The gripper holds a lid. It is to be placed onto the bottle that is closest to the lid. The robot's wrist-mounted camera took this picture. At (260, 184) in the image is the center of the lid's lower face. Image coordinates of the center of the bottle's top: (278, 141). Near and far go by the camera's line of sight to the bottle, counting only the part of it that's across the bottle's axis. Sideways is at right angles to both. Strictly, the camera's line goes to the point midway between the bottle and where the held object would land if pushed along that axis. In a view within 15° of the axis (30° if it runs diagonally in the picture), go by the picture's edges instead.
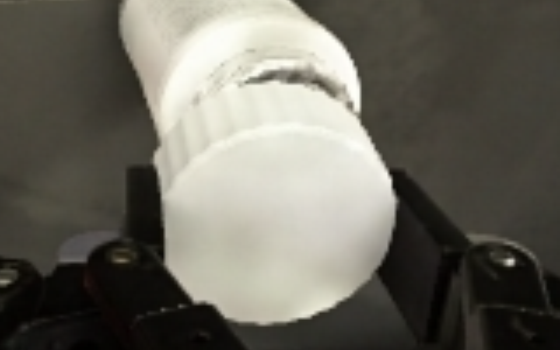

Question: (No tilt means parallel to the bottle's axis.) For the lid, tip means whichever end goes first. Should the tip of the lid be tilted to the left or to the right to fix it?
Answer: The tip should be tilted to the left.
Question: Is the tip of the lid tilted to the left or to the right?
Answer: The tip is tilted to the right.
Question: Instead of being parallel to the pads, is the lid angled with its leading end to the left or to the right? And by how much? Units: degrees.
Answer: 1.1 degrees left
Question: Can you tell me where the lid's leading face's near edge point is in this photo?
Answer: (206, 97)
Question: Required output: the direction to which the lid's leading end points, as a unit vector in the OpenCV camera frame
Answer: [-0.05, -0.51, 0.86]
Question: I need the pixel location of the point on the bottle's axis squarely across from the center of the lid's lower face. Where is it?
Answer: (294, 165)
